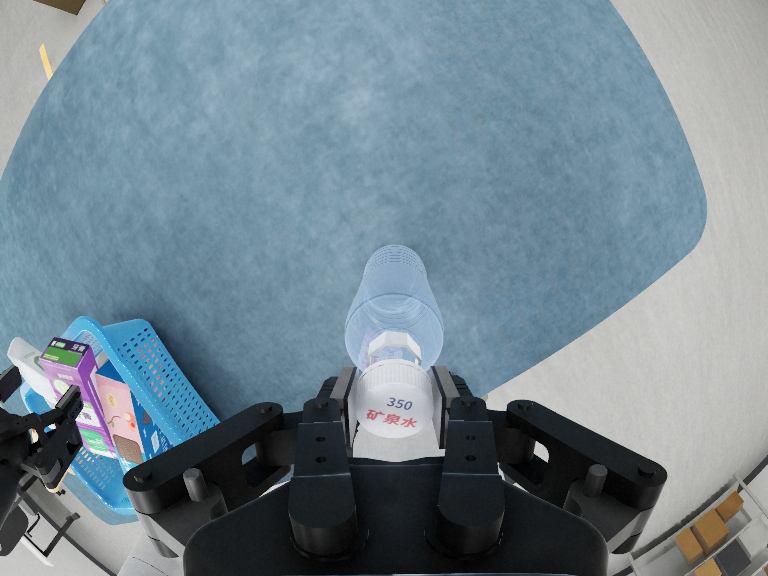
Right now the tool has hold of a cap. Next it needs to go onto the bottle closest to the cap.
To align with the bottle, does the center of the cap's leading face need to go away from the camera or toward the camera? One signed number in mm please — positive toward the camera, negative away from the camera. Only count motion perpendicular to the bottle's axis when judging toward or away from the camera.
2.3
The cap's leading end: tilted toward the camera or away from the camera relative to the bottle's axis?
Toward
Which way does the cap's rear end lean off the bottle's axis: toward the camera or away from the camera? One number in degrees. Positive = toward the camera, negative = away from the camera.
-7
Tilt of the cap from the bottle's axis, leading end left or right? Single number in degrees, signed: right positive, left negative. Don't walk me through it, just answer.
-1
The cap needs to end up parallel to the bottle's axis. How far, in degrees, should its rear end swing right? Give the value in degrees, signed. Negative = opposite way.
-1
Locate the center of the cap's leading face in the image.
(394, 387)
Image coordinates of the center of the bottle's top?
(393, 367)
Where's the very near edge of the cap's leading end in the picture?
(394, 358)
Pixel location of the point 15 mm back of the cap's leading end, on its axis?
(394, 411)
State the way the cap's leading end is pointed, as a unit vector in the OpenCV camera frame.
[0.01, -0.42, 0.91]
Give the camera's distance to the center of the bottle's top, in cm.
16.5 cm
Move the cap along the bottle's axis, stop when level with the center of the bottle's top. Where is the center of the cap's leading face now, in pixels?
(394, 371)
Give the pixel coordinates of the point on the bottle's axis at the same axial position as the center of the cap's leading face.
(393, 383)
